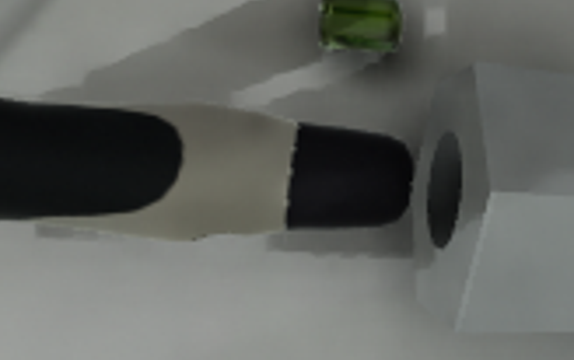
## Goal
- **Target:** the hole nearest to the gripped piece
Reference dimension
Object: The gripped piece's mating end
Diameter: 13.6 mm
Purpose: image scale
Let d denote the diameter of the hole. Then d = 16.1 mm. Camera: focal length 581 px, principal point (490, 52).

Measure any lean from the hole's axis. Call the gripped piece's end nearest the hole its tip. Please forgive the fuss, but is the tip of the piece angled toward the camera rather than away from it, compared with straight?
Yes
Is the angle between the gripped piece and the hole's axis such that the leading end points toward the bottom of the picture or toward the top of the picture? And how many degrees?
up, 1°
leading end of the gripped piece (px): (409, 181)
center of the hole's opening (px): (443, 188)
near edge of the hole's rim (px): (461, 190)
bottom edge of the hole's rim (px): (438, 251)
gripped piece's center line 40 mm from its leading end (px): (61, 162)
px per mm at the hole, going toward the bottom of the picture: 7.6
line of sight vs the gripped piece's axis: 81°
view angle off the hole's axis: 74°
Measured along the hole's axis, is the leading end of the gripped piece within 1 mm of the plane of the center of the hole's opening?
no
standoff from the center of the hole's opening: 4.8 mm
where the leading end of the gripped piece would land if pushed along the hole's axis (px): (444, 184)
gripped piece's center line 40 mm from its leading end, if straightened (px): (54, 156)
